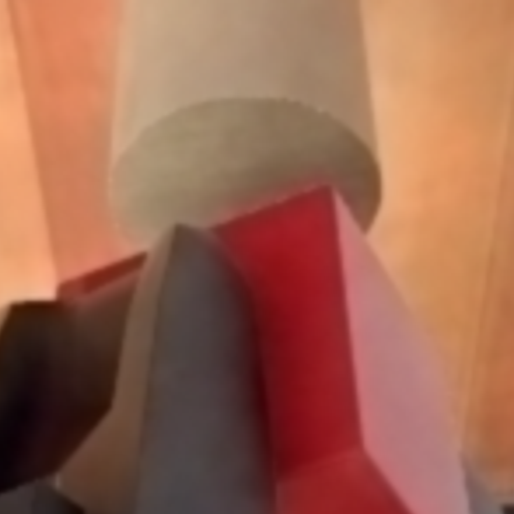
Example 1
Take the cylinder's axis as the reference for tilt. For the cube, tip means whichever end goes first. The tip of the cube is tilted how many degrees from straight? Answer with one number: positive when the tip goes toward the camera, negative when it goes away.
-2°

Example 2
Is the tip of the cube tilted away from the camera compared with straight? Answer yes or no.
yes

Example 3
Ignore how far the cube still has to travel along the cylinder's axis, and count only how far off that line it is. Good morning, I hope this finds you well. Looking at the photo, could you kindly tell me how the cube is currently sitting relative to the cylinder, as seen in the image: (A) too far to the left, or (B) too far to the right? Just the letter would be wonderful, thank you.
B

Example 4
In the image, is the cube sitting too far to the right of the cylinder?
Yes

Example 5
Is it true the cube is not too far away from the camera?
No

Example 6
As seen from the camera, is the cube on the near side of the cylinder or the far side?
far
